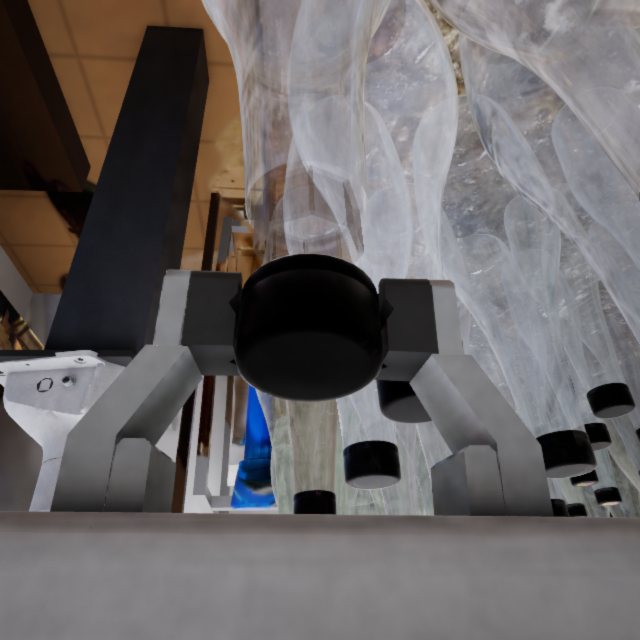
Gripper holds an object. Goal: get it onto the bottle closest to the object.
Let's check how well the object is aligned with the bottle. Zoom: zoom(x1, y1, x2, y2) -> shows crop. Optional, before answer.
zoom(180, 150, 450, 420)
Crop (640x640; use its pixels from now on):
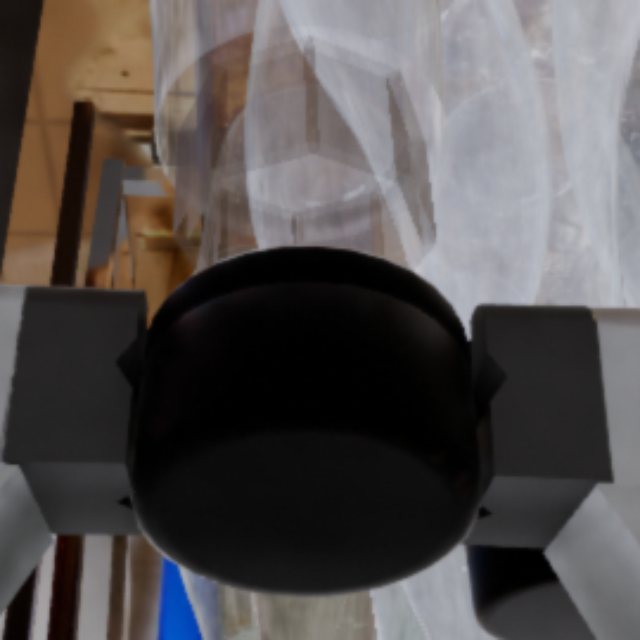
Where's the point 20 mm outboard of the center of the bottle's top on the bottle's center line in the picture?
(312, 418)
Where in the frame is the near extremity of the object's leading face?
(303, 242)
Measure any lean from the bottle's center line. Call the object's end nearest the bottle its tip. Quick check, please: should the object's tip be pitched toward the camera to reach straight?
Yes
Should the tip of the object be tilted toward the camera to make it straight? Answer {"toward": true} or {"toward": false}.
{"toward": true}
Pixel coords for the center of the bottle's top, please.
(306, 239)
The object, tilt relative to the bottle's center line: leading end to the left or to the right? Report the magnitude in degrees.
Right, 2 degrees
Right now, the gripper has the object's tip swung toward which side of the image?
Right
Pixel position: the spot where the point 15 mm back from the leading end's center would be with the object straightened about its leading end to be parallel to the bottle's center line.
(311, 499)
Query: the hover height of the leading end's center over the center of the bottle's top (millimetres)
9.5 mm
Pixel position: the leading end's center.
(307, 359)
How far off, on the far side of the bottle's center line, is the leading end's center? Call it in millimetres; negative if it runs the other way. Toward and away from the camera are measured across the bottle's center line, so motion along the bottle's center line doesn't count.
6.1
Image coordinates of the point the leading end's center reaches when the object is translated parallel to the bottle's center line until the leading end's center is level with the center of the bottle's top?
(304, 281)
